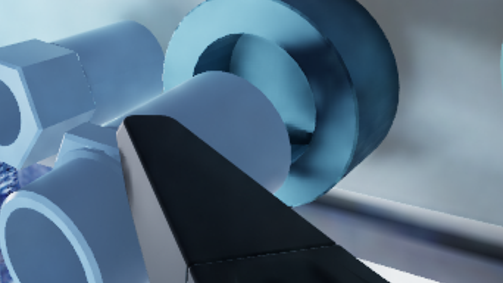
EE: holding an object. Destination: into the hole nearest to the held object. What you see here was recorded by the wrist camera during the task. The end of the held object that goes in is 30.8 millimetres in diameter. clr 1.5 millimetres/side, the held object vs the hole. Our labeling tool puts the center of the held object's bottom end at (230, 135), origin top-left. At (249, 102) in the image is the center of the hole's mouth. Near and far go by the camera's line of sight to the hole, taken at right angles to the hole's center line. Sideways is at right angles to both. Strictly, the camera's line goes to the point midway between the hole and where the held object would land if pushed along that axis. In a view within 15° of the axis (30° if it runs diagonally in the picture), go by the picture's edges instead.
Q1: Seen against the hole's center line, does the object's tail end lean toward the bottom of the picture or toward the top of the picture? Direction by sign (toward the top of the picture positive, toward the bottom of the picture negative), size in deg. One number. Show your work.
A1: Leading end at (230, 135)
50 mm back along its center line: (70, 247)
If it were straight, that would be at (71, 231)
The difference has a component of 13.5 px toward the bottom of the picture
At about 6.01 px/mm, that's 13.5 / 6.01 = 2.2 mm
Its tail end leans asin(2.2 / 50) = 3° that way, so its leading end points toward the top of the picture
So: -3

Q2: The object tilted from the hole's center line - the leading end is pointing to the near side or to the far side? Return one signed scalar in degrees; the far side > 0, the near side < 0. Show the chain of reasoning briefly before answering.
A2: Leading end at (230, 135)
50 mm back along its center line: (70, 247)
If it were straight, that would be at (71, 231)
The difference has a component of 9.1 px to the far side
At about 3.46 px/mm, that's 9.1 / 3.46 = 2.6 mm
Its tail end leans asin(2.6 / 50) = 3° that way, so its leading end points to the near side
So: -3
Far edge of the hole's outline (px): (203, 130)
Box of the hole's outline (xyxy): [191, 33, 315, 170]
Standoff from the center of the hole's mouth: 12.0 mm
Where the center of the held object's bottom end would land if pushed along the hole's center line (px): (258, 118)
